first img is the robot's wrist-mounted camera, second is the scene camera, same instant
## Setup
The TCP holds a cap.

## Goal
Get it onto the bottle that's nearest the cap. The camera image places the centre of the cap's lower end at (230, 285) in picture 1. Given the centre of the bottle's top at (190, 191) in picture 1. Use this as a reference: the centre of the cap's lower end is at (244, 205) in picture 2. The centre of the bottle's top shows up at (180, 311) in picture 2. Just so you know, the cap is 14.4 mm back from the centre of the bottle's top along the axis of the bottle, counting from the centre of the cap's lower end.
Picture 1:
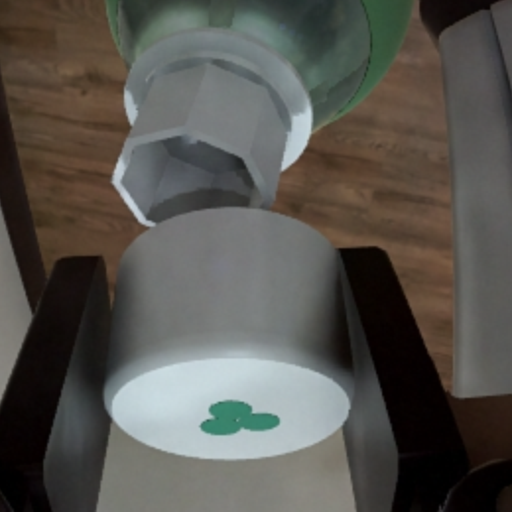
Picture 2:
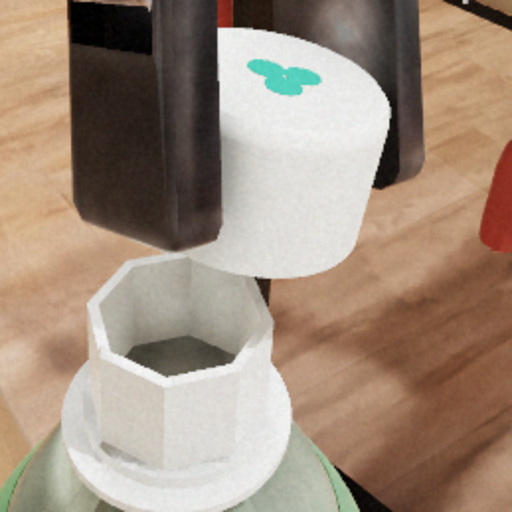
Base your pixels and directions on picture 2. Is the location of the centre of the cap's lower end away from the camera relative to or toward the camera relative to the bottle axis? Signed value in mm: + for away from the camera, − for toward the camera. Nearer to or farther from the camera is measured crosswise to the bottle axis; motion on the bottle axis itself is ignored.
4.4
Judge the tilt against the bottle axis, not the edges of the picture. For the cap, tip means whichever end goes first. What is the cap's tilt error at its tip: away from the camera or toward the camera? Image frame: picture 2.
The tip is off by 8° toward the camera.
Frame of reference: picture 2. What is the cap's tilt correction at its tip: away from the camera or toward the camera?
The tip needs 8° away from the camera.
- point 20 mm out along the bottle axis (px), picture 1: (152, 301)
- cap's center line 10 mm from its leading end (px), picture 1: (230, 350)
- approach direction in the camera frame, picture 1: [0.26, -0.72, 0.64]
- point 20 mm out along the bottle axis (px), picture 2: (182, 192)
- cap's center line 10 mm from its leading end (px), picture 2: (260, 138)
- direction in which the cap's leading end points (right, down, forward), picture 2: [-0.21, 0.92, 0.34]
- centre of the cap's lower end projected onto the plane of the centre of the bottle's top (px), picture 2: (240, 289)
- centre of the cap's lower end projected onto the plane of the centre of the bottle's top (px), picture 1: (250, 207)
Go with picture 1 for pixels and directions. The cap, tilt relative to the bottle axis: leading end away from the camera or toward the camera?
away
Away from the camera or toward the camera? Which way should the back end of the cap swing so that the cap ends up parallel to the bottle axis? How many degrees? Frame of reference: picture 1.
3 deg away
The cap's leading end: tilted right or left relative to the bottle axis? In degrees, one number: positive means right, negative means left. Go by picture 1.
-12
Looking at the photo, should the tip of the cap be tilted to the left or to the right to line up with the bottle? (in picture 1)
To the right.
